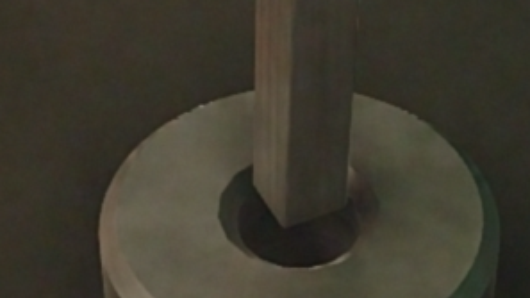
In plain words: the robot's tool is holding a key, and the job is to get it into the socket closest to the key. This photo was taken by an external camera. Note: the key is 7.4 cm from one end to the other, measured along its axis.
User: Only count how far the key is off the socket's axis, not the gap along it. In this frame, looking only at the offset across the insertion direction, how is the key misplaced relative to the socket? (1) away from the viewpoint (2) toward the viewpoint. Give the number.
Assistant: 1
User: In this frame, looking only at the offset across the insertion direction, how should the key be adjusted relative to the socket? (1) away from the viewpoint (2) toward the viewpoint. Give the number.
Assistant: 2
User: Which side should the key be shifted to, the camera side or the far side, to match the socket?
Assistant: The camera side, 0.7 mm.
